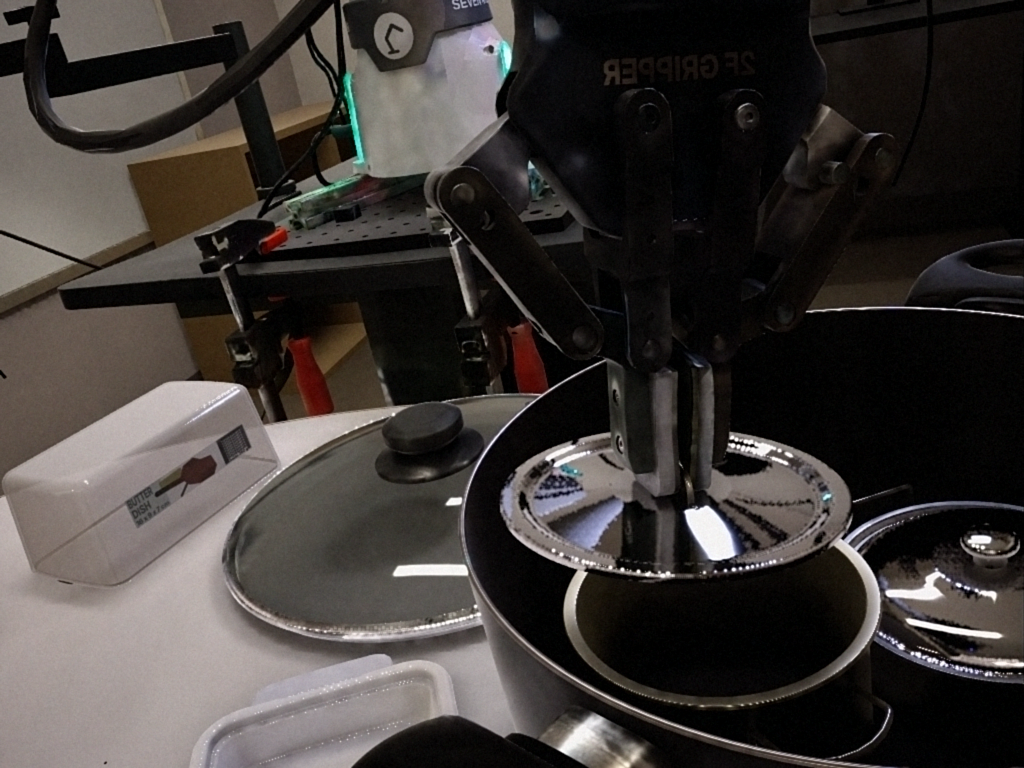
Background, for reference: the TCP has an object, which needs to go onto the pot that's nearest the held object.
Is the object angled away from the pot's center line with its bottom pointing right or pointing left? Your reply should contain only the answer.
Left

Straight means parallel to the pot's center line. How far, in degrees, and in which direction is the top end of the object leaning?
6.6° to the right
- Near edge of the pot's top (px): (733, 707)
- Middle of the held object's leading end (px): (670, 497)
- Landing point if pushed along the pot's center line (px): (686, 610)
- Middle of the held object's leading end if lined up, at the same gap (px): (700, 480)

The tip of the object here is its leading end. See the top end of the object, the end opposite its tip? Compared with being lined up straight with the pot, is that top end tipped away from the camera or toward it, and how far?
Away from the camera, 6.3 degrees.

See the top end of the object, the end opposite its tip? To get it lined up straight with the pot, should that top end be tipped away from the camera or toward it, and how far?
Toward the camera, 6.3 degrees.

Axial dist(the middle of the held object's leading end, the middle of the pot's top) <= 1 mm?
No

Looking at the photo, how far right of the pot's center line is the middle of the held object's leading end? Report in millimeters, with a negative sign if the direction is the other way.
-9.4
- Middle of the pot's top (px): (714, 592)
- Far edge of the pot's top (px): (701, 508)
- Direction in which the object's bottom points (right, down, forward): [0.07, 0.95, 0.30]

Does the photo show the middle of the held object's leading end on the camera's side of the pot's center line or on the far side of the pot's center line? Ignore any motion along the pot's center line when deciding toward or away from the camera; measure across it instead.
Camera's side

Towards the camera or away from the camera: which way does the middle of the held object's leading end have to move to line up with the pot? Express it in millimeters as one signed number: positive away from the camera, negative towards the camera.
+7.7
